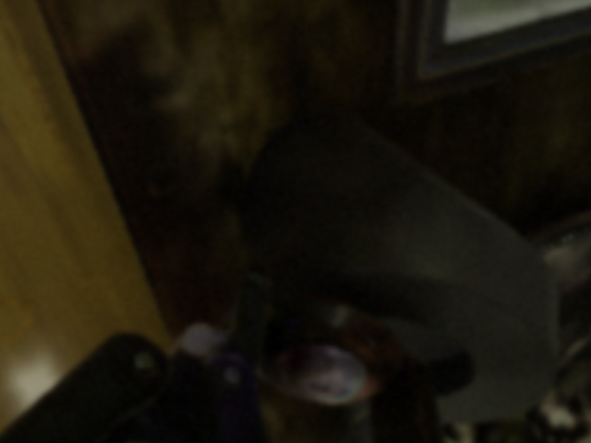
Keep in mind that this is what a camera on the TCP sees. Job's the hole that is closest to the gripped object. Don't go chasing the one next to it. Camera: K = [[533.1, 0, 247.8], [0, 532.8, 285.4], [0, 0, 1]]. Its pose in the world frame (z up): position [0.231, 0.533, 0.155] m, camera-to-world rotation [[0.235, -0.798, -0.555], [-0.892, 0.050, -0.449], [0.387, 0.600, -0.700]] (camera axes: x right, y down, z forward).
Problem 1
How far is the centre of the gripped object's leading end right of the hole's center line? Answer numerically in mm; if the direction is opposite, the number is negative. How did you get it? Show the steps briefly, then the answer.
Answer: Leading end at (324, 314), hole at (390, 360)
Gap along the axis ≈ 2.2 mm
Pushed straight in, it lands at (326, 308)
Its miss has a component of 74.2 px left
Scale that way ≈ 3.18 px/mm
Offset = 74.2 / 3.18 = 23.3 mm
Answer: -23.3
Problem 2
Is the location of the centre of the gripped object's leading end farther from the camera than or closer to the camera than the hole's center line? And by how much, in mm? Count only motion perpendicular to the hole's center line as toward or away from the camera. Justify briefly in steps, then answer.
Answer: Leading end at (324, 314), hole at (390, 360)
Gap along the axis ≈ 2.2 mm
Pushed straight in, it lands at (326, 308)
Its miss has a component of 35.5 px closer to the camera
Scale that way ≈ 1.56 px/mm
Offset = 35.5 / 1.56 = 22.8 mm
Answer: Closer, 22.8 mm
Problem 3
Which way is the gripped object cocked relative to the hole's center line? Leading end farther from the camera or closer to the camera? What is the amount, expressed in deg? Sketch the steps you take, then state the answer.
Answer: If it were straight, the gripped object would be seen about 59° from end-on
It's seen about 57° from end-on
Its rear end leans 59 - 57 = 2° closer to the camera, so its leading end points farther from the camera
Answer: Farther, 2°
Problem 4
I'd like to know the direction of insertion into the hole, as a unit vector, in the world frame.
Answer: [0.41, -0.55, -0.73]
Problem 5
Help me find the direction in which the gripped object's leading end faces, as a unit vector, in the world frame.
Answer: [0.38, -0.50, -0.78]
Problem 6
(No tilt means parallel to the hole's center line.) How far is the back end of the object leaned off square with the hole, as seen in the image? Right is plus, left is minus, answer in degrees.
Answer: 4°
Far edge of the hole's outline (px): (379, 392)
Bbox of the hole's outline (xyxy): [314, 316, 475, 398]
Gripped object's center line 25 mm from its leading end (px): (311, 387)
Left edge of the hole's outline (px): (314, 341)
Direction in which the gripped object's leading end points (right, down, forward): [0.23, -0.80, 0.56]
